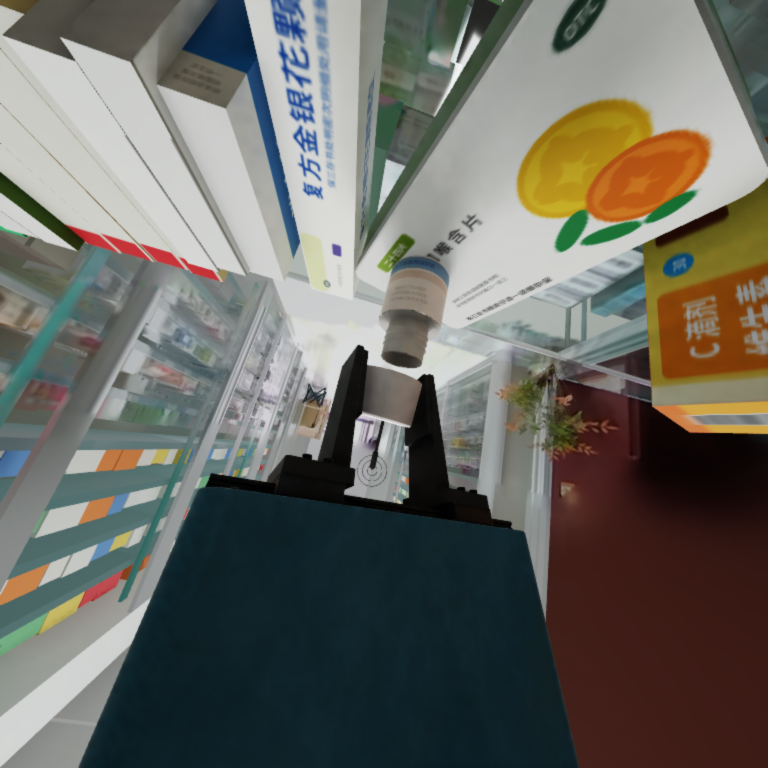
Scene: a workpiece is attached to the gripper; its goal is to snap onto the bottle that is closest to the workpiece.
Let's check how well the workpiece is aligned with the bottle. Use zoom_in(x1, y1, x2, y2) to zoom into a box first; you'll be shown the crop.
zoom_in(330, 350, 450, 470)
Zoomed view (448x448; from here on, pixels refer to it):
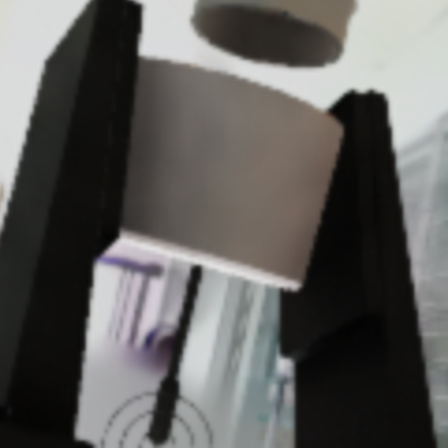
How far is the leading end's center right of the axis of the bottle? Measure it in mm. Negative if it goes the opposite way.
-5
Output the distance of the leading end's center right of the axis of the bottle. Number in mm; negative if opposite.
-5
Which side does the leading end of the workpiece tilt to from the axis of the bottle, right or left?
Right
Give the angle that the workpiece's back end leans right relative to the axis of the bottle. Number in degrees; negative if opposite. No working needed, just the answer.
-3
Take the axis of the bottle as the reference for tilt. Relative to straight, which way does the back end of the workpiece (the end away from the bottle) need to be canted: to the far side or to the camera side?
Camera side
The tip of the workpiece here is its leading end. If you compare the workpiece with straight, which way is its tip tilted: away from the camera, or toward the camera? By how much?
Toward the camera, 7 degrees
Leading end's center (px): x=223, y=98
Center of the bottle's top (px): x=266, y=38
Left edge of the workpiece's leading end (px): x=105, y=65
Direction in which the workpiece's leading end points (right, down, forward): [0.28, -0.95, 0.15]
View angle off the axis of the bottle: 68°
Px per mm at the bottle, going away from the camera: 2.2
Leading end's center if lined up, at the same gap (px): x=251, y=105
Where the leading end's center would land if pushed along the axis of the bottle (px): x=239, y=31
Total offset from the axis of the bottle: 5 mm
